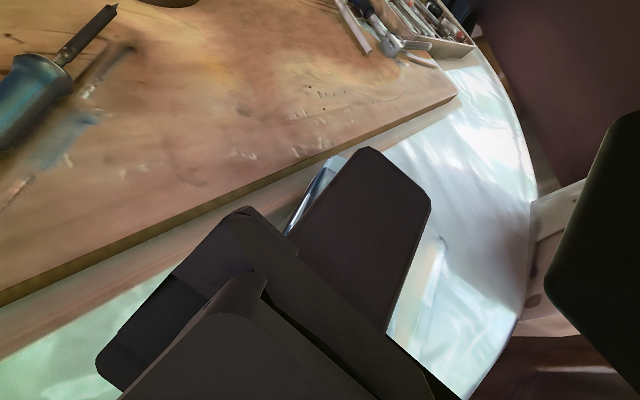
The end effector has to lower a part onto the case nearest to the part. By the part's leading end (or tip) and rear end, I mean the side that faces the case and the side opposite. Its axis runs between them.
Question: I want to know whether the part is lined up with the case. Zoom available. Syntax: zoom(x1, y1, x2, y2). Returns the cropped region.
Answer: zoom(120, 10, 510, 400)
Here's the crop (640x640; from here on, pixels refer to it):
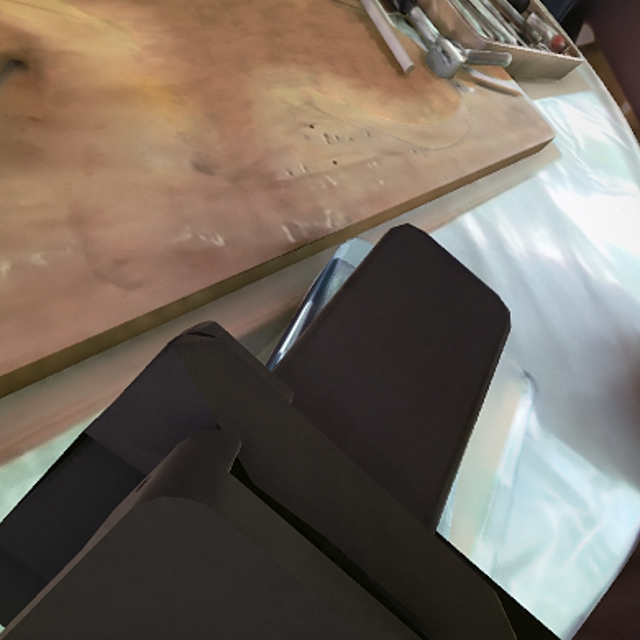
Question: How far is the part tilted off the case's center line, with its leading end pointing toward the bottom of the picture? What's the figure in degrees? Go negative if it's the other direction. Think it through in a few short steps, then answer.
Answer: Leading end at (387, 377)
10 mm back along its center line: (401, 369)
If it were straight, that would be at (401, 369)
The difference has a component of 0.5 px toward the top of the picture
At about 2.64 px/mm, that's 0.5 / 2.64 = 0.2 mm
Its rear end leans asin(0.2 / 10) = 1° that way, so its leading end points toward the bottom of the picture
=> 1
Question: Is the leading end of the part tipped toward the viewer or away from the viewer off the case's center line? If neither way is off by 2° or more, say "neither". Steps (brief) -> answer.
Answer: If it were straight, the part would be seen about 37° from end-on
It's seen about 38° from end-on
Its rear end leans 38 - 37 = 1° away from the viewer, so its leading end points toward the viewer
=> neither
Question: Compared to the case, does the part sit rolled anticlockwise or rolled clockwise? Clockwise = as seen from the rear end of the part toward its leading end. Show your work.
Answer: Across its leading end, its midline runs from (315, 315) to (459, 438)
Matched to the case, that would run from (305, 330) to (463, 421)
So it's rolled about 13° clockwise
=> Clockwise
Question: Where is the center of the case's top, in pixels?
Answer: (368, 420)
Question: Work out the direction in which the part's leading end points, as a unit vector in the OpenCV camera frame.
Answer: [-0.41, 0.45, 0.79]
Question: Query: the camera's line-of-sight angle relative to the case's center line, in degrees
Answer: 32°
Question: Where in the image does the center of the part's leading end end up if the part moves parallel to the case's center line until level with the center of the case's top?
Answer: (355, 396)
